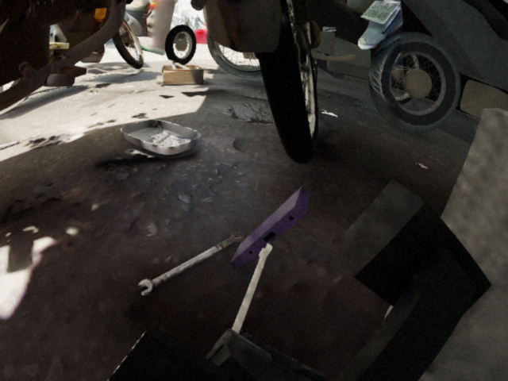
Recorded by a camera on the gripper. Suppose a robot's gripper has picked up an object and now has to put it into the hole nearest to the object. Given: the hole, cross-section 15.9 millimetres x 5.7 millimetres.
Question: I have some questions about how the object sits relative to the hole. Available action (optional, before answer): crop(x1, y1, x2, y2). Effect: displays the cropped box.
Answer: crop(210, 200, 310, 300)
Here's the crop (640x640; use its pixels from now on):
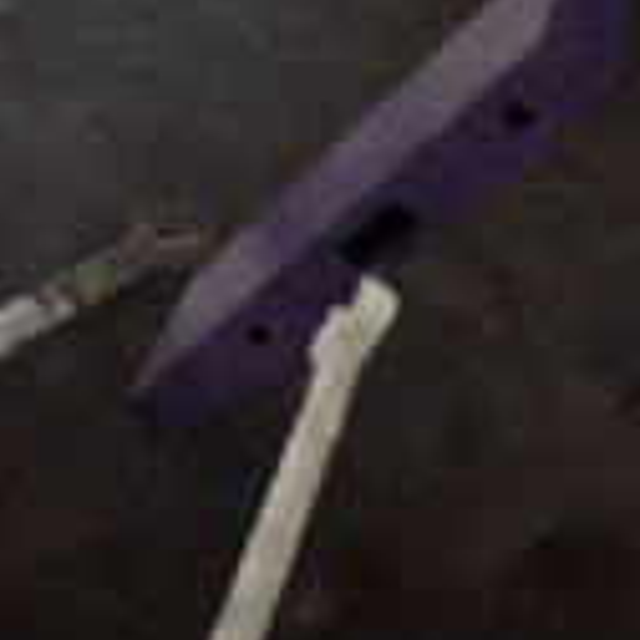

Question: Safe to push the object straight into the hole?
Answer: Not yet. Tilt the object's back end 7° away from the camera, pivoting on its leading end. Roll it 4° clockwise, as seen from its back end. Move the object 2 mm left and 4 mm away from the camera. Then guide it straight in.

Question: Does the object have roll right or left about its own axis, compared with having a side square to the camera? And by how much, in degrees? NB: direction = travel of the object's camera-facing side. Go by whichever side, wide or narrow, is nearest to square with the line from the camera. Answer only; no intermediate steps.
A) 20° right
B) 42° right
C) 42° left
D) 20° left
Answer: A

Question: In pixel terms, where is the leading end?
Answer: [363, 298]

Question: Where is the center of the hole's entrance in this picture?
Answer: [377, 236]

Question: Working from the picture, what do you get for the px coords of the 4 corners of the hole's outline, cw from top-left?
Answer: [335, 250], [394, 199], [421, 221], [362, 271]

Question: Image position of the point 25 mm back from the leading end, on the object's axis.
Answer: [326, 401]

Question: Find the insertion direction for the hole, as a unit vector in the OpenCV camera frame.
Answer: [0.31, -0.47, 0.83]

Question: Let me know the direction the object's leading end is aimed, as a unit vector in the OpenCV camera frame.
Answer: [0.25, -0.38, 0.89]

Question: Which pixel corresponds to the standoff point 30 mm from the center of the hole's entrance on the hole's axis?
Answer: [323, 361]

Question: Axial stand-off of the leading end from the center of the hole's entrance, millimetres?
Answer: 18 mm

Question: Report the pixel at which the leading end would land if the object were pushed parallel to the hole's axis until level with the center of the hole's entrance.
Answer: [395, 225]
